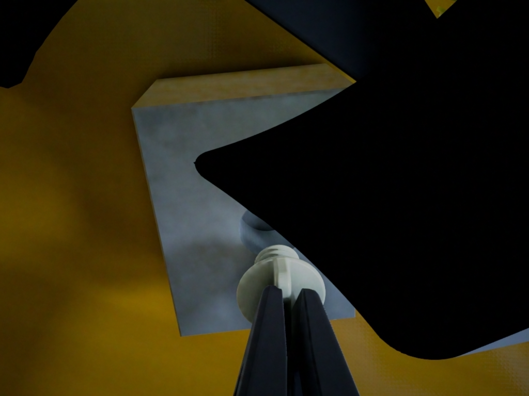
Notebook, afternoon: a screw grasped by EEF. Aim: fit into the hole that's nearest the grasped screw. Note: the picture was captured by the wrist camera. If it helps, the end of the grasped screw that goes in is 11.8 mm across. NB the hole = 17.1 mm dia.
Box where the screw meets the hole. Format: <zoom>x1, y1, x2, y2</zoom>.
<zoom>200, 160, 380, 340</zoom>
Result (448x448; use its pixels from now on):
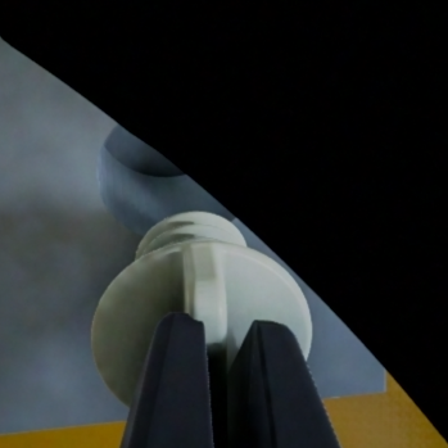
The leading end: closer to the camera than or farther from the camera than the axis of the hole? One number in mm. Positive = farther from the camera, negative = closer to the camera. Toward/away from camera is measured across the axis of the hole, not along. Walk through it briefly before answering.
Leading end at (192, 253), hole at (178, 172)
Gap along the axis ≈ 3.5 mm
Pushed straight in, it lands at (189, 235)
Its miss has a component of 63.8 px farther from the camera
Scale that way ≈ 8.11 px/mm
Offset = 63.8 / 8.11 = 7.9 mm
=> +7.9
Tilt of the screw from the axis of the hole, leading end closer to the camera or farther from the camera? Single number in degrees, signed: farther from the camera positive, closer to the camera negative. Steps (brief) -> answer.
Leading end at (192, 253)
20 mm back along its center line: (208, 372)
If it were straight, that would be at (213, 379)
The difference has a component of 8.0 px closer to the camera
At about 9.01 px/mm, that's 8.0 / 9.01 = 0.9 mm
Its rear end leans asin(0.9 / 20) = 3° that way, so its leading end points farther from the camera
=> +3
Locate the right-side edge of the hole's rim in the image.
(259, 158)
